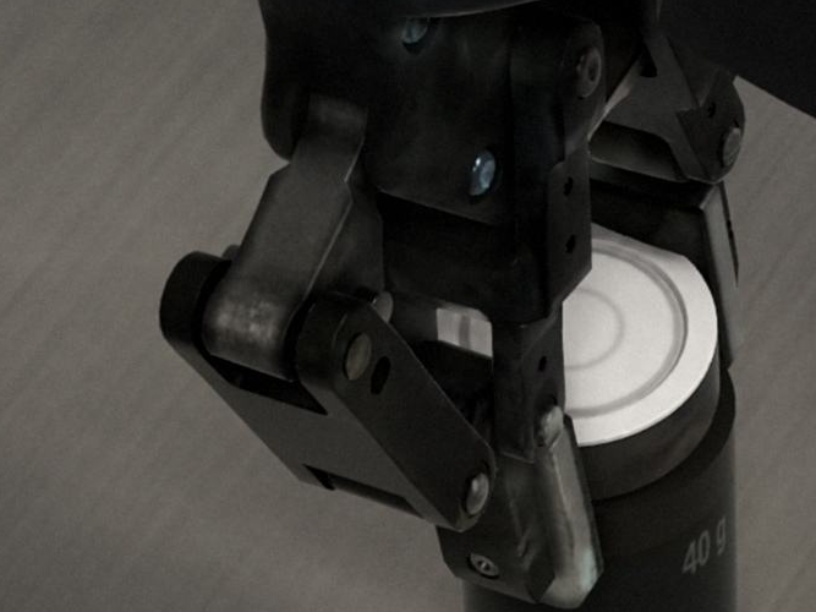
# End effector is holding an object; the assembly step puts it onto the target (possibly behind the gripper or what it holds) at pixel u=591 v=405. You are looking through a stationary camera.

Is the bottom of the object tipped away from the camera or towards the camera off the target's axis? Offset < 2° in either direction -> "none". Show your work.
If it were straight, the object would be seen about 43° from end-on
It's seen about 39° from end-on
Its rear end leans 43 - 39 = 4° towards the camera, so its bottom points away from the camera
Answer: Away

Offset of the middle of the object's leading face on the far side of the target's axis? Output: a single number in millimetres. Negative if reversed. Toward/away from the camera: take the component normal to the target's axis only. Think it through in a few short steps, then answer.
Bottom at (574,386), target at (591,405)
Gap along the axis ≈ 3.2 mm
Pushed straight on, it lands at (575,401)
Its miss has a component of 4.3 px away from the camera
Scale that way ≈ 5.23 px/mm
Offset = 4.3 / 5.23 = 0.8 mm
Answer: 0.8

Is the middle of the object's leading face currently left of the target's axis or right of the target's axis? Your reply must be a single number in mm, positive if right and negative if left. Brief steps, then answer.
Bottom at (574,386), target at (591,405)
Gap along the axis ≈ 3.2 mm
Pushed straight on, it lands at (575,401)
Its miss has a component of 16.0 px left
Scale that way ≈ 7.14 px/mm
Offset = 16.0 / 7.14 = 2.2 mm
Answer: -2.2

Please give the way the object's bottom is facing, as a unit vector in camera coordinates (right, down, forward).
[0.06, 0.65, 0.76]
